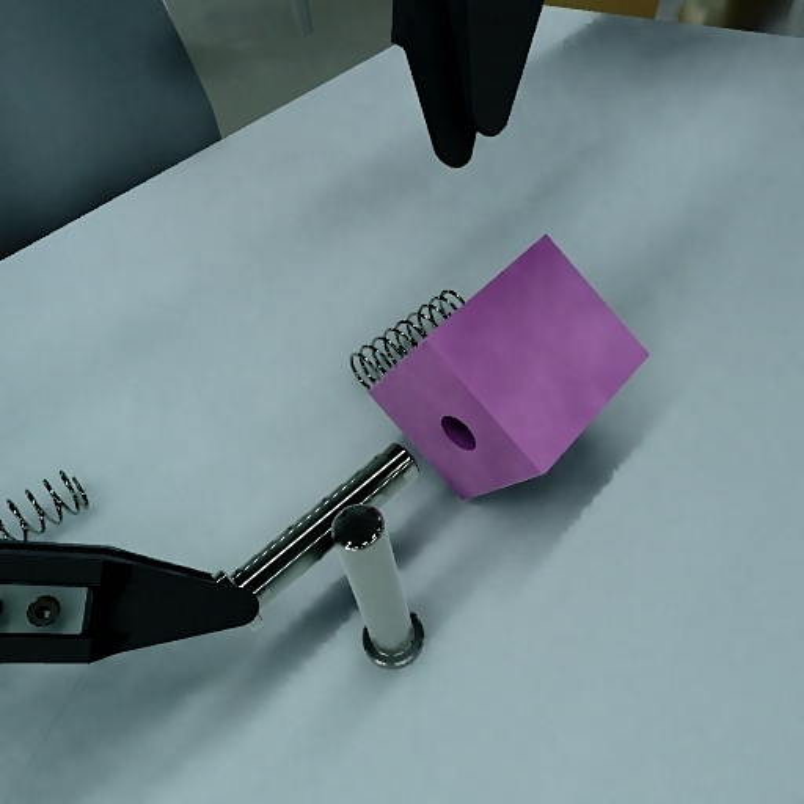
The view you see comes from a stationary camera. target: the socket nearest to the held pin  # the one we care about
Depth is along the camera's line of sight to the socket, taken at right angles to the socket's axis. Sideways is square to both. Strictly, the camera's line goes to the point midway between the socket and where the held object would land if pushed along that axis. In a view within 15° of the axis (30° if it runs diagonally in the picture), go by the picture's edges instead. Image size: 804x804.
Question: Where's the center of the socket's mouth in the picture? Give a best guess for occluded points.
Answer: (458, 433)
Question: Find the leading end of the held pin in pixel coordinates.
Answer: (406, 457)
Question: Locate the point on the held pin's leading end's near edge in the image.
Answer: (411, 452)
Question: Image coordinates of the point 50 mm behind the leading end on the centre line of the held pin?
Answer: (259, 581)
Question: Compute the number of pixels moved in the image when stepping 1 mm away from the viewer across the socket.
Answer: 1.7
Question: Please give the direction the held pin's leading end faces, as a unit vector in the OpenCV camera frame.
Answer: [0.73, -0.58, 0.36]
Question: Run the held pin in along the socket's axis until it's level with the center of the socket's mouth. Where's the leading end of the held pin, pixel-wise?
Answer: (442, 422)
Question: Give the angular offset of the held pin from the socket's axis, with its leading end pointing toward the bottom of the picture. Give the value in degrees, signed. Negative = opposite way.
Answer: +3.8
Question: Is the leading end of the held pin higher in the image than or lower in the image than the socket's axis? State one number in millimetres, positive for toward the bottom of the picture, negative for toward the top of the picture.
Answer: -5.2
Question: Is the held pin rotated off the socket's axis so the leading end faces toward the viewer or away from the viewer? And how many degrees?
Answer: Toward, 5.3°
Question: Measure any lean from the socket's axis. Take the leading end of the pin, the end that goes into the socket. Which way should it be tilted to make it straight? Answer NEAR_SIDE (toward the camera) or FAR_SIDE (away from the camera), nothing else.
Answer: FAR_SIDE
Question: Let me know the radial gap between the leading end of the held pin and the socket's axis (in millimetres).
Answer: 5.7 mm
